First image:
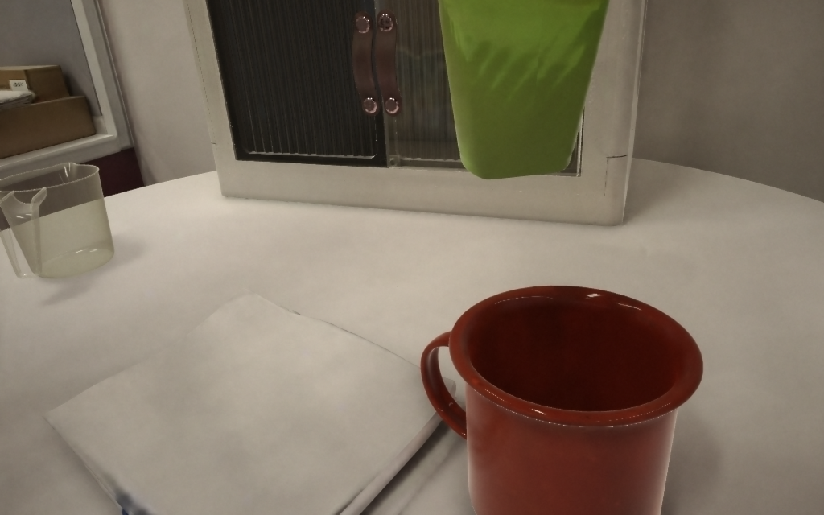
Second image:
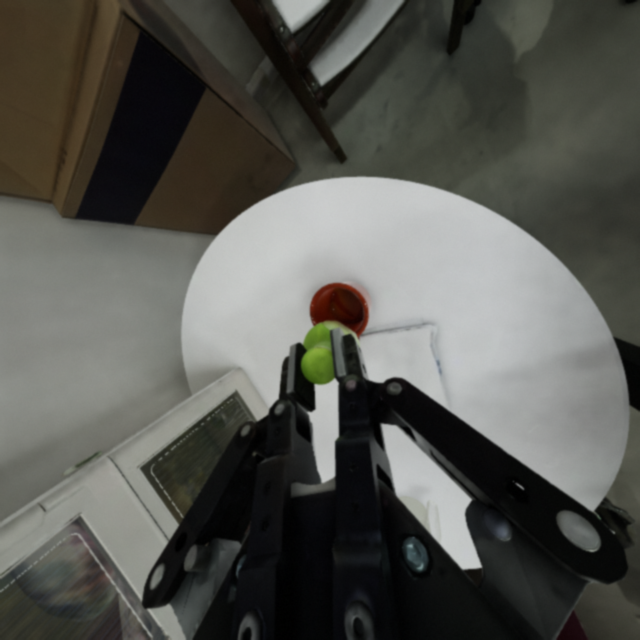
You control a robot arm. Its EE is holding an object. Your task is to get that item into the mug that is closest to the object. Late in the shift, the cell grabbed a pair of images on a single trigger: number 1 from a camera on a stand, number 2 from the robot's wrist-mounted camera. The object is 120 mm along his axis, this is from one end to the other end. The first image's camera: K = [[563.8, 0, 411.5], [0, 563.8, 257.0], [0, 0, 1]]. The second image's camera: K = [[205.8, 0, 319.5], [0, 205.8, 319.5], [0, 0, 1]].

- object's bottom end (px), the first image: x=514, y=157
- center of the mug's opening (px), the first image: x=569, y=338
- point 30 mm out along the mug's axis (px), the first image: x=574, y=266
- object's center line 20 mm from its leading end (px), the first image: x=517, y=95
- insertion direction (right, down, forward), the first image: [0.06, 0.91, 0.41]
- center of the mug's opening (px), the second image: x=337, y=314
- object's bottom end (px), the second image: x=341, y=335
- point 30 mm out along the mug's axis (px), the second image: x=330, y=319
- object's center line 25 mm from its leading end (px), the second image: x=338, y=338
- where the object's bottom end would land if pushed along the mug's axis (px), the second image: x=355, y=317
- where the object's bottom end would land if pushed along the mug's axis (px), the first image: x=511, y=360
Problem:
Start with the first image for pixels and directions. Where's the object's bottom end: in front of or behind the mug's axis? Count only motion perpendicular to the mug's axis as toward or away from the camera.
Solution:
in front
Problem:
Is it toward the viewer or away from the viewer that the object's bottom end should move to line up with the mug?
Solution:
away
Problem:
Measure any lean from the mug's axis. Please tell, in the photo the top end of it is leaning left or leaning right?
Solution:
right
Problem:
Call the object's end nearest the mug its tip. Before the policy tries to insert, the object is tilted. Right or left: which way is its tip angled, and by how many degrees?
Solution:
Left, 3 degrees
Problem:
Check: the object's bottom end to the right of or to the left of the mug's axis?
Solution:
left
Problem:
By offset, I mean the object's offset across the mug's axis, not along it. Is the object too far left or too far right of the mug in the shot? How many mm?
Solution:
Left, 20.4 mm
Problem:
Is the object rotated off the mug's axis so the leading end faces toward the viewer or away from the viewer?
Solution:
away
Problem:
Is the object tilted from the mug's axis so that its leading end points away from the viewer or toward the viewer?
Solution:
away
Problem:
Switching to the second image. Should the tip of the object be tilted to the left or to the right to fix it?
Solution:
The tip should be tilted to the right.
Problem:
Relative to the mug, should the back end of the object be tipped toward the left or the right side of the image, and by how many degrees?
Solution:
Toward the left side, 9 degrees
